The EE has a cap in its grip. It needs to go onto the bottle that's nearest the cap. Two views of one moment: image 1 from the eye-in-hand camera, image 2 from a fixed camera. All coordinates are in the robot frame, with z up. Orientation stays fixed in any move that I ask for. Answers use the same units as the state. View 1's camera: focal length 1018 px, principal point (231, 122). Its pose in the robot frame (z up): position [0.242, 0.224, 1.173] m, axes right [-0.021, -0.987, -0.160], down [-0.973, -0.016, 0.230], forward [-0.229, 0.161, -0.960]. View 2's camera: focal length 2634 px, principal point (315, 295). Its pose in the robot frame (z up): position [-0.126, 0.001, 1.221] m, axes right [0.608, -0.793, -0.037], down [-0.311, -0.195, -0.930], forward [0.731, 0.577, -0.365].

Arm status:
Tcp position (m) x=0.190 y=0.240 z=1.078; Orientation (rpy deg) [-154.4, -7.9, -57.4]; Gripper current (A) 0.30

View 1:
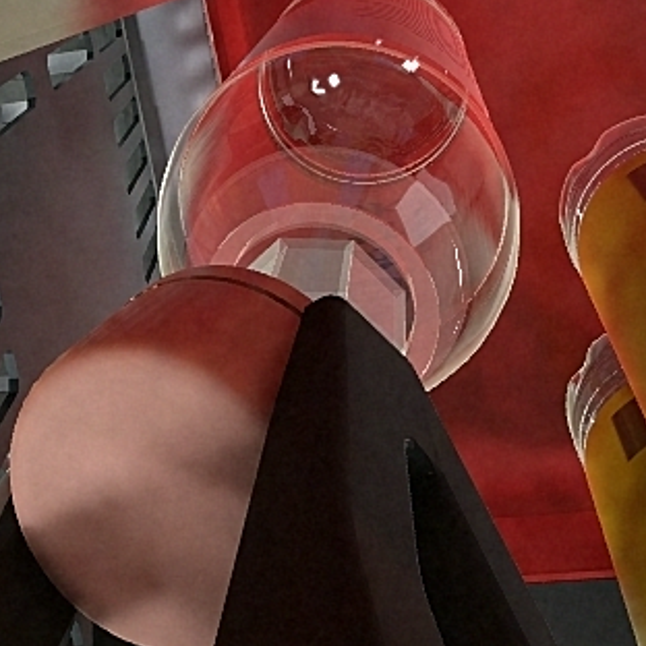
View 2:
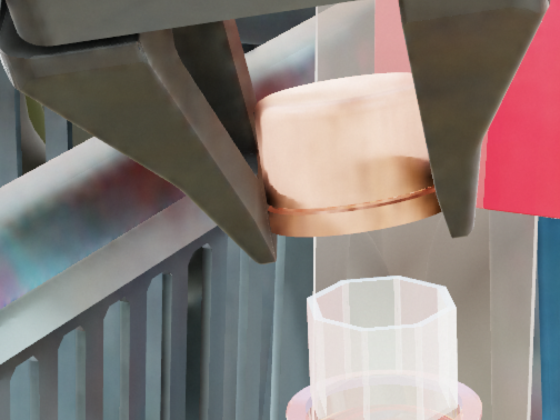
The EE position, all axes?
x=0.190 y=0.240 z=1.078

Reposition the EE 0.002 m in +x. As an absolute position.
x=0.192 y=0.240 z=1.078
